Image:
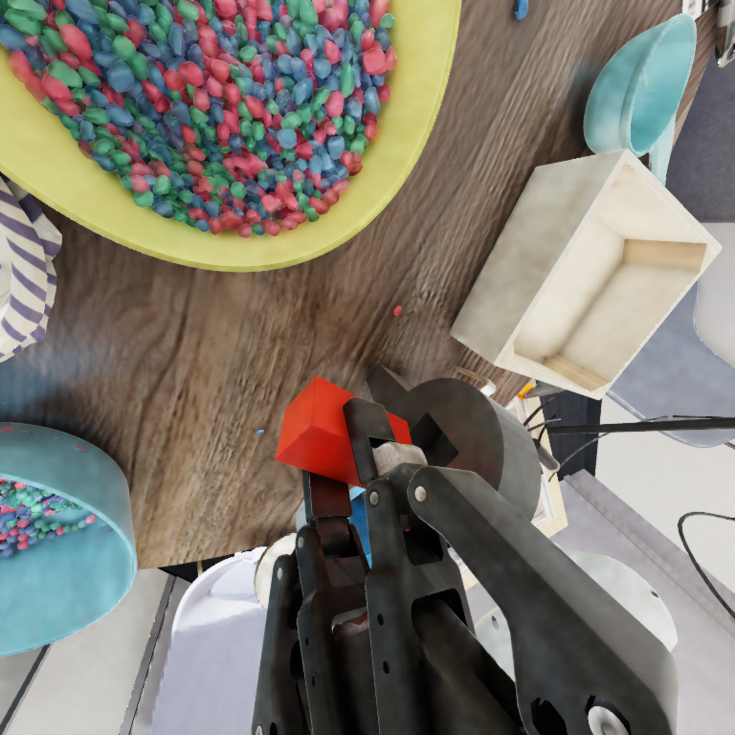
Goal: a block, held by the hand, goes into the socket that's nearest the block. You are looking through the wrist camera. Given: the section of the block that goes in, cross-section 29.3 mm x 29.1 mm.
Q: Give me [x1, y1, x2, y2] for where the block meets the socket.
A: [200, 300, 460, 560]
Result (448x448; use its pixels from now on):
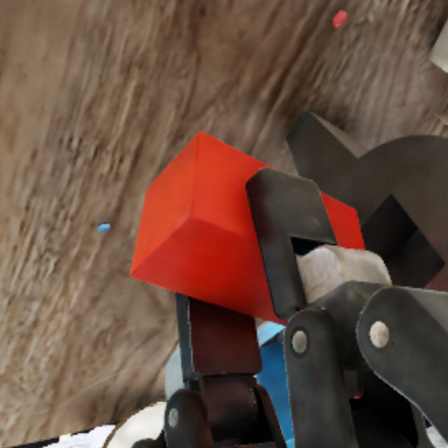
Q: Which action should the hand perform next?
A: Roll the block 16° counterclockwise, as seen from its back end. Move the block 7.6 mm up in the image and 4.0 mm closer to the camera. Then guide it straight in.
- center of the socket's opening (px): (381,264)
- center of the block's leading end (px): (333,270)
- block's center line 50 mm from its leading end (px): (197,214)
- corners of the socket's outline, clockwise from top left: (391,192), (446,264), (369,346), (329,263)
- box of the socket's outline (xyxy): [329, 192, 446, 346]
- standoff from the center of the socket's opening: 14.5 mm
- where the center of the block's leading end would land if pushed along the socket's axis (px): (364,282)
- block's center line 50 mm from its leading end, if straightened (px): (198,215)
